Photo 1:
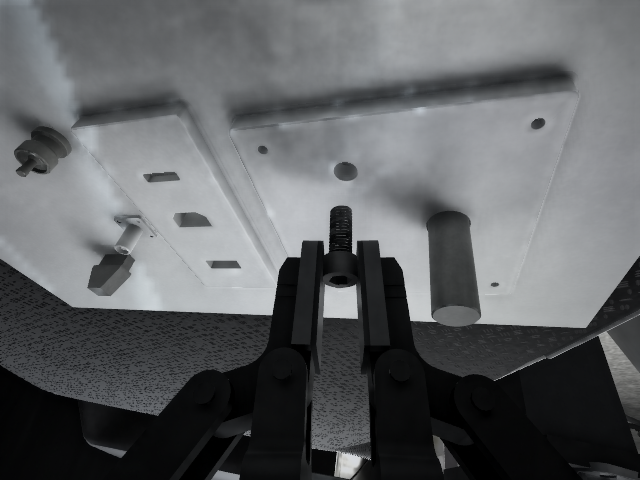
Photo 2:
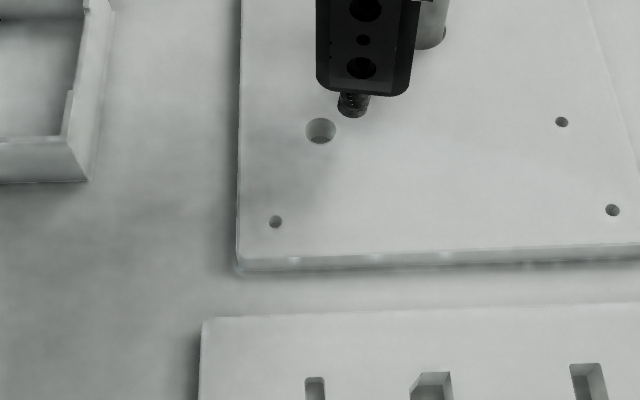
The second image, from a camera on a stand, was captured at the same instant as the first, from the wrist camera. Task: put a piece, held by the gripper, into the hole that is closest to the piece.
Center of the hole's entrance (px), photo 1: [345, 172]
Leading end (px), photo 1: [341, 211]
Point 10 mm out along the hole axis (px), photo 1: [342, 190]
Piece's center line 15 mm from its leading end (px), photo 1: [340, 246]
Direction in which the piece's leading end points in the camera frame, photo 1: [0.04, -0.85, 0.52]
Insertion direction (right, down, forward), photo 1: [0.15, -0.78, 0.61]
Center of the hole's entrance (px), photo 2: [320, 130]
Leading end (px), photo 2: [351, 108]
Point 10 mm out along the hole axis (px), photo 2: [320, 109]
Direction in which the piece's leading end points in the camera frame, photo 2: [-0.14, 0.57, 0.81]
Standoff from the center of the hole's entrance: 12.2 mm
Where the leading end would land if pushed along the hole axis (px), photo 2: [350, 134]
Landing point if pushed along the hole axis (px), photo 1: [344, 189]
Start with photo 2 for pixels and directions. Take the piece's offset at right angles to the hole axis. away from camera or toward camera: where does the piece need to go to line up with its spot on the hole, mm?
away from camera, 1.1 mm
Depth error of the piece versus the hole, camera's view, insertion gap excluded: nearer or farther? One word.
nearer
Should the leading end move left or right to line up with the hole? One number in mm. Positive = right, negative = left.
-8.7
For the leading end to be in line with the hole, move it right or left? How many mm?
8.7 mm left
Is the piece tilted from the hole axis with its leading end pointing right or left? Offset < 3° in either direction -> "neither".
Left
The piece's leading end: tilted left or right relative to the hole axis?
Left
